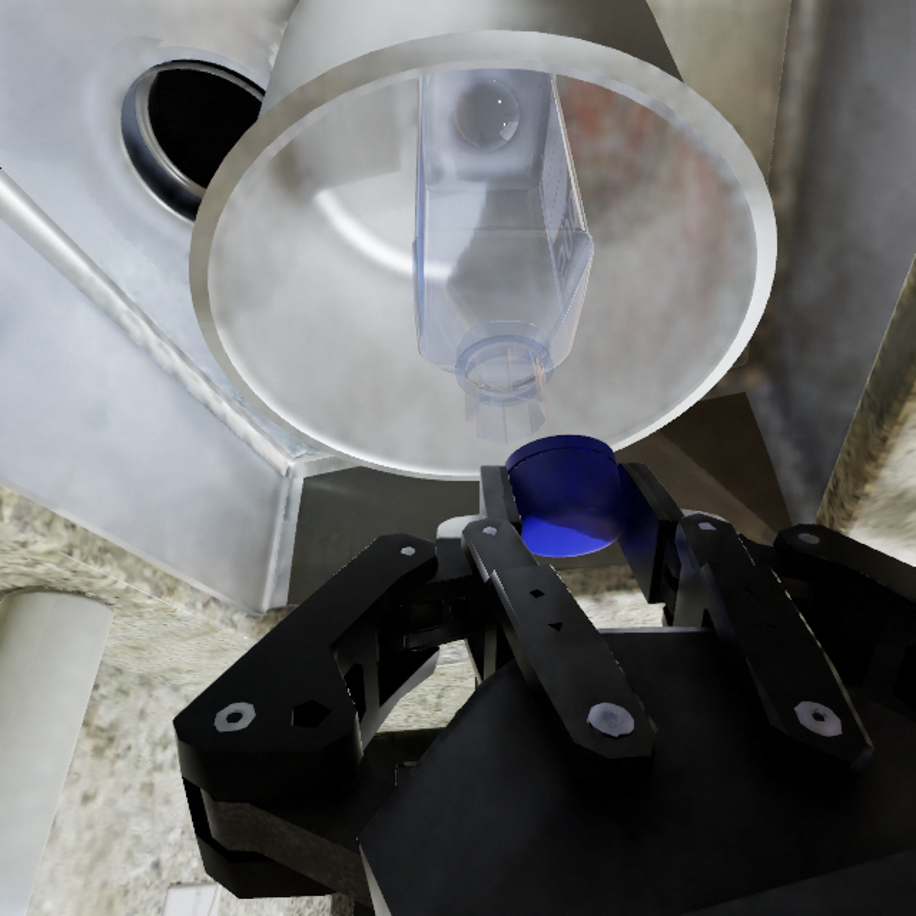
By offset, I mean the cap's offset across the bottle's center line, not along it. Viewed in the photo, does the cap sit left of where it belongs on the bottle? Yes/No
No

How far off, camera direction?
2.5 mm too close to the camera.
